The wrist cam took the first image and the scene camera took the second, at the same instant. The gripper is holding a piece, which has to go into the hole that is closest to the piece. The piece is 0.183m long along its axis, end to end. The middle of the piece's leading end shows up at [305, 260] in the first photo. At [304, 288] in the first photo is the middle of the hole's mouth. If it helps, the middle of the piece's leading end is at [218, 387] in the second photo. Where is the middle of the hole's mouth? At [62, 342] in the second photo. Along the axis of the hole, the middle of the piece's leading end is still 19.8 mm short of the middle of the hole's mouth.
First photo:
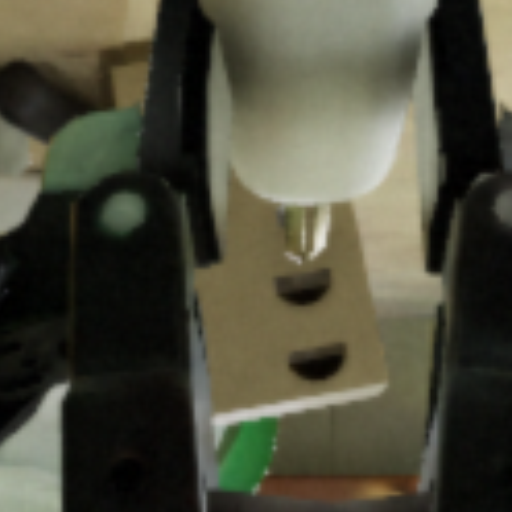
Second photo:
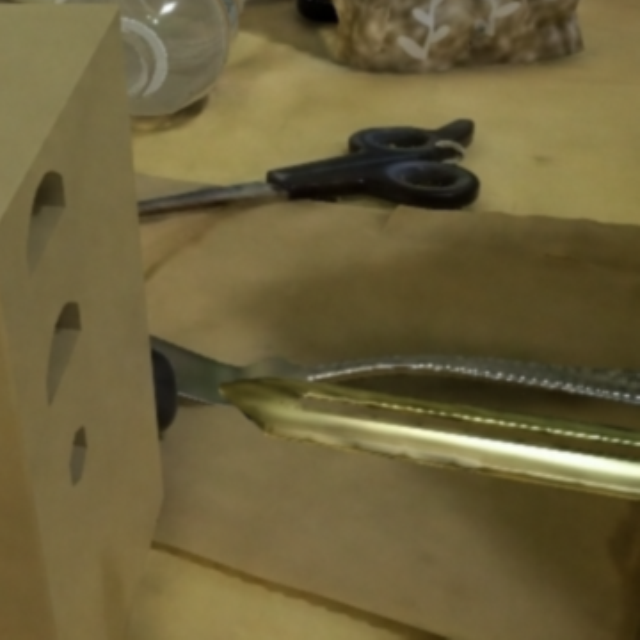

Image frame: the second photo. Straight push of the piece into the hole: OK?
No. Swing the piece's tail end 4 degrees up in the image, pivoting on its leading end. Shift the piece 3 mm up in the image. Then guide it straight in.
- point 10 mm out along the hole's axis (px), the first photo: [304, 281]
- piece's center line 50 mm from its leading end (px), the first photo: [310, 192]
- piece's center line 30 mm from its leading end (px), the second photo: [487, 441]
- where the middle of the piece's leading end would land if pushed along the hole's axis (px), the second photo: [63, 367]
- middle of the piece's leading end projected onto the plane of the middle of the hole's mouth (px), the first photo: [306, 275]
